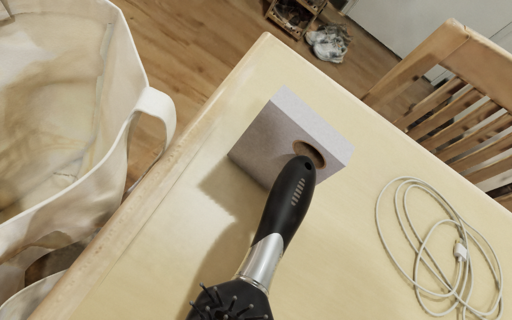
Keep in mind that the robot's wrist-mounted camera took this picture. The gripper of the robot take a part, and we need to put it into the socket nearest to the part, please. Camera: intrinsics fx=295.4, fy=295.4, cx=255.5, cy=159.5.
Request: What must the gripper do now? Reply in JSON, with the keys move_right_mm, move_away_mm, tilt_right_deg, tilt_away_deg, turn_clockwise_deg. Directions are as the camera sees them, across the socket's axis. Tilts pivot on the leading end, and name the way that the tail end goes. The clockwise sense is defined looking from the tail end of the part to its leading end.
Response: {"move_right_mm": -0.4, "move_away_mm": -0.4, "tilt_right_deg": -6, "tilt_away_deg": 1, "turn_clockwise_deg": 0}
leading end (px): [307, 158]
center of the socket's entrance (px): [309, 154]
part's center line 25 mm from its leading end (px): [298, 180]
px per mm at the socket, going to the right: 1.3
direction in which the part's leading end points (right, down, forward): [0.39, -0.65, 0.65]
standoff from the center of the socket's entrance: 4 mm
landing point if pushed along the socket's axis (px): [309, 155]
